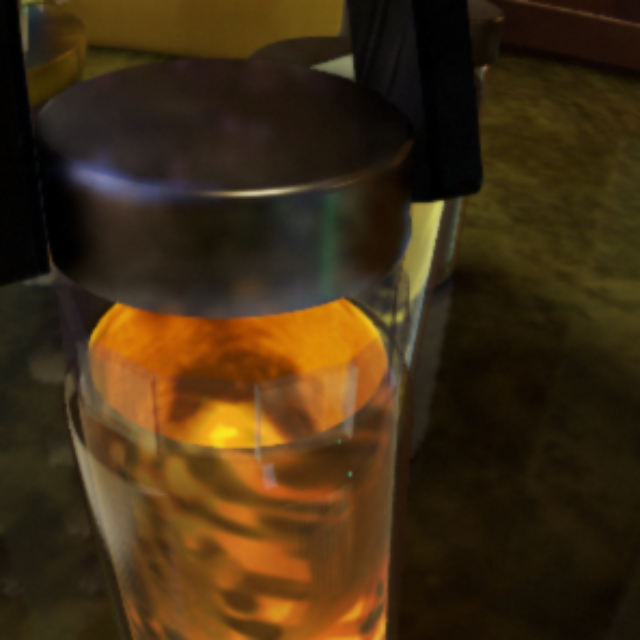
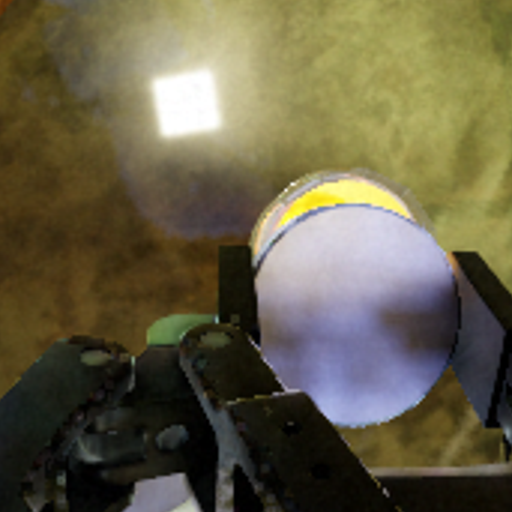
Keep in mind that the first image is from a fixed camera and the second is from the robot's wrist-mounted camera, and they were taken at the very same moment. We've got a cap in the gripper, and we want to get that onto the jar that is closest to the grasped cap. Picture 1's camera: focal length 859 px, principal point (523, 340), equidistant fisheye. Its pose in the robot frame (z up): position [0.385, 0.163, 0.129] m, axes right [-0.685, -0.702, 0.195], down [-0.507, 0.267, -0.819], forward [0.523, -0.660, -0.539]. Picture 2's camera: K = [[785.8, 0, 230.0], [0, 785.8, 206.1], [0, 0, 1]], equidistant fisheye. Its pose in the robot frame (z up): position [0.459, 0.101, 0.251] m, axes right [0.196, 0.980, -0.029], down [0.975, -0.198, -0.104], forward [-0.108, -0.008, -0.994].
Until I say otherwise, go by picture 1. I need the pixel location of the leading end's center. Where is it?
(225, 214)
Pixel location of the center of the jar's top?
(236, 279)
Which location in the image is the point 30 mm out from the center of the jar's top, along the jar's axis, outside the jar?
(251, 8)
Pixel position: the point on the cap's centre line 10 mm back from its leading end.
(227, 136)
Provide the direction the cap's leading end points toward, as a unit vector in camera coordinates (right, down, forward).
[-0.18, 0.82, 0.54]
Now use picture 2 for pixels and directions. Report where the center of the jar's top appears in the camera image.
(352, 257)
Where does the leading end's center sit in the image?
(345, 310)
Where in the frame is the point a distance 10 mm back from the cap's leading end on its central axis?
(351, 312)
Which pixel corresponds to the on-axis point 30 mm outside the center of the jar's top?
(373, 251)
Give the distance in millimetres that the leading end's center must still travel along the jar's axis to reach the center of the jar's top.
2.2 mm
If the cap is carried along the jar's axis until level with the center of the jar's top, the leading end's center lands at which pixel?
(344, 310)
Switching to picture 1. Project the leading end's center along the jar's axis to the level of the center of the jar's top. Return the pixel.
(224, 230)
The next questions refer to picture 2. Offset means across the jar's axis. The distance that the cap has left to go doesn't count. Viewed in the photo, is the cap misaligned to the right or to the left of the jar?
Left
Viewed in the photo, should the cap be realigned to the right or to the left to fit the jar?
Right
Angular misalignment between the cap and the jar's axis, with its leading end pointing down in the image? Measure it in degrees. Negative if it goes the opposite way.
-1
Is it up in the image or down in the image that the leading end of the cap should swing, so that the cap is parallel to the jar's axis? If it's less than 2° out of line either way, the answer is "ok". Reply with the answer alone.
ok
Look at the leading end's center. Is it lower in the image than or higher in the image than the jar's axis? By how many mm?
11.4 mm lower
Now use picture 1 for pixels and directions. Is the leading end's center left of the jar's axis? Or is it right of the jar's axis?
Left
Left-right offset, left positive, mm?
1.5 mm
